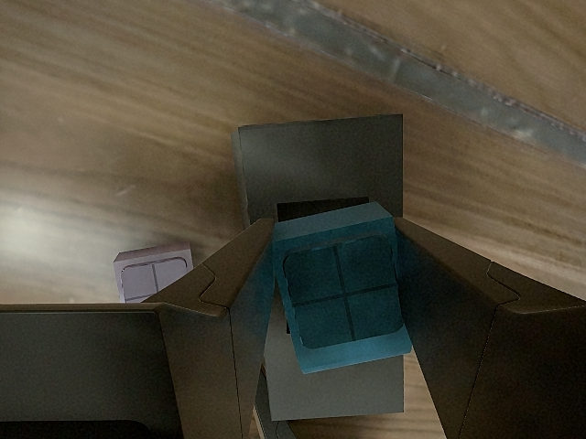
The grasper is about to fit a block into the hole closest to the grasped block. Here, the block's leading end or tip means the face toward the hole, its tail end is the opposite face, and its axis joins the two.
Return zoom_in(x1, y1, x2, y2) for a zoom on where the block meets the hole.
zoom_in(180, 110, 450, 380)
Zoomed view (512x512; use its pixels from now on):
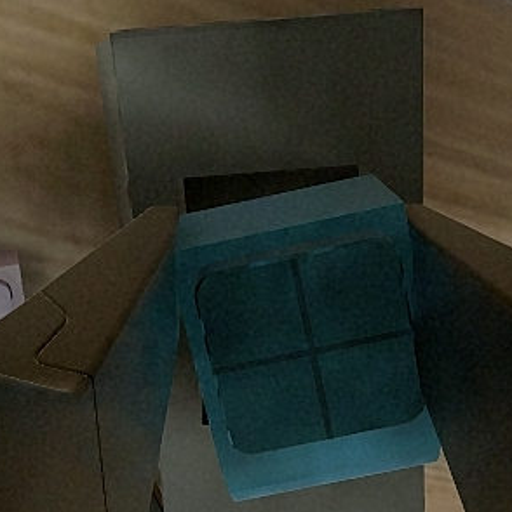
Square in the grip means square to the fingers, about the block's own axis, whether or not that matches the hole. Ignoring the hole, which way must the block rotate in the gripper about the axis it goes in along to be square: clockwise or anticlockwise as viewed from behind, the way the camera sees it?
clockwise
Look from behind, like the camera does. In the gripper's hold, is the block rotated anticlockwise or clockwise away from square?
It's rotated anticlockwise by 12 degrees.
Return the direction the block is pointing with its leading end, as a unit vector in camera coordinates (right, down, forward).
[-0.01, -0.24, 0.97]
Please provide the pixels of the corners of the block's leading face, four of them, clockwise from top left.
(173, 216), (372, 173), (419, 442), (237, 478)
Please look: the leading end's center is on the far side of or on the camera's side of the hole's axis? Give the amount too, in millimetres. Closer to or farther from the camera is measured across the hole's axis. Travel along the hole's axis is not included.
2.9 mm to the camera's side
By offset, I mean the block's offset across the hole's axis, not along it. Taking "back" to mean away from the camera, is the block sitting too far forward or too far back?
too far forward
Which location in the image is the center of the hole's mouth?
(282, 301)
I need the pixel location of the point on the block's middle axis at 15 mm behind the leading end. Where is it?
(314, 375)
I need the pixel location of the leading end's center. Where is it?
(301, 333)
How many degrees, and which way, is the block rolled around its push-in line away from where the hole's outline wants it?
8° counterclockwise.
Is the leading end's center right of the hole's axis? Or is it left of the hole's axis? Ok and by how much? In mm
1.9 mm right
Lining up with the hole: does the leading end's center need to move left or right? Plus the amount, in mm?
1.9 mm left
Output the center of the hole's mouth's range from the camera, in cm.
14.4 cm
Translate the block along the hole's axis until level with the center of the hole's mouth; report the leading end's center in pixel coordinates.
(288, 285)
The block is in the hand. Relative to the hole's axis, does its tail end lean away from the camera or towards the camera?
Towards
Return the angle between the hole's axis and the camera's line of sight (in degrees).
23
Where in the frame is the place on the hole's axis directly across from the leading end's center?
(293, 352)
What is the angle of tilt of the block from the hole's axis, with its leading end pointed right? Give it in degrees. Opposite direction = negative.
-1
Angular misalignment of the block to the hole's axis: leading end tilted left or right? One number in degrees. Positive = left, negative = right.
1
